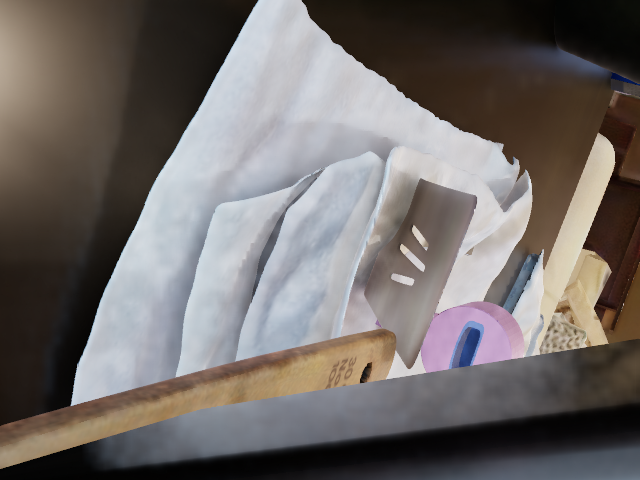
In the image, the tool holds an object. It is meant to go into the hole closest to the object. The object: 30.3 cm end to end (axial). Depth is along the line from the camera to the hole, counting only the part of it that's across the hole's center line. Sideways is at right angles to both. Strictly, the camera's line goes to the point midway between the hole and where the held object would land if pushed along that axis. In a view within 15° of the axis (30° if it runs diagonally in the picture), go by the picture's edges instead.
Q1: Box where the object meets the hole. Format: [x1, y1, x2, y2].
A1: [200, 140, 540, 480]
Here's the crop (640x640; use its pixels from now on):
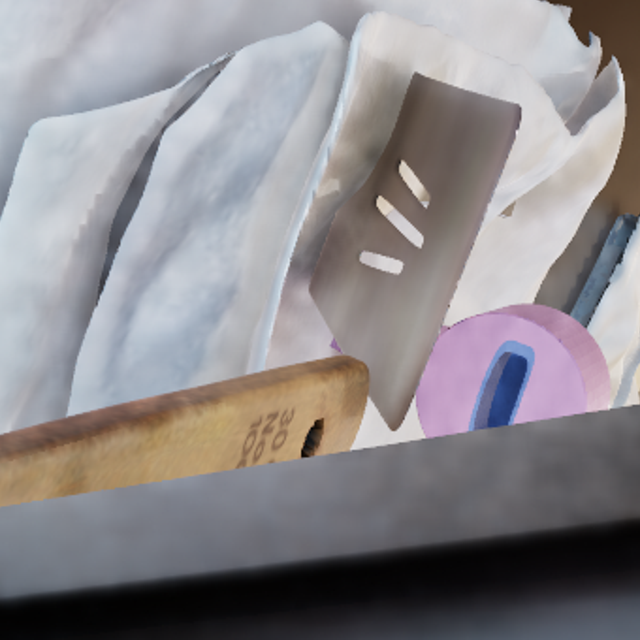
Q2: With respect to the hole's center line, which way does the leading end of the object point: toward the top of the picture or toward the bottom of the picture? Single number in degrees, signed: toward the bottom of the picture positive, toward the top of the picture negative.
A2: 1
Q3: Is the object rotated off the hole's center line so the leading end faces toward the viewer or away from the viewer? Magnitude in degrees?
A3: 1° toward
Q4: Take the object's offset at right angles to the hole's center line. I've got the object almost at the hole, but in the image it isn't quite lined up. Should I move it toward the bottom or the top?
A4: bottom
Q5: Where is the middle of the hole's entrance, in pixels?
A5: [498, 399]
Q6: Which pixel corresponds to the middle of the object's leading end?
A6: [343, 416]
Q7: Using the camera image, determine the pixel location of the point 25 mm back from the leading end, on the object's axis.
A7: [280, 438]
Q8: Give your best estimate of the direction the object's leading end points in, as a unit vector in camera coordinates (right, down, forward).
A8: [0.44, 0.01, 0.90]
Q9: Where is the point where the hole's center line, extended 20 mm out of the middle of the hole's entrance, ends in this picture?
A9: [475, 411]
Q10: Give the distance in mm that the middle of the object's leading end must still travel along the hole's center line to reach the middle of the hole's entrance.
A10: 102.6 mm
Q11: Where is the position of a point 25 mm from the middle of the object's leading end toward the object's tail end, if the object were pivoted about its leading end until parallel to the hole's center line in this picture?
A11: [285, 439]
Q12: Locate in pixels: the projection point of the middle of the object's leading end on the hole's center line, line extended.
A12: [345, 480]
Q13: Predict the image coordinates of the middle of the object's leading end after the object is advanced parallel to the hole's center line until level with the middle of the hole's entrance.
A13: [497, 354]
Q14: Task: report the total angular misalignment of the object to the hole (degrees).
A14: 2
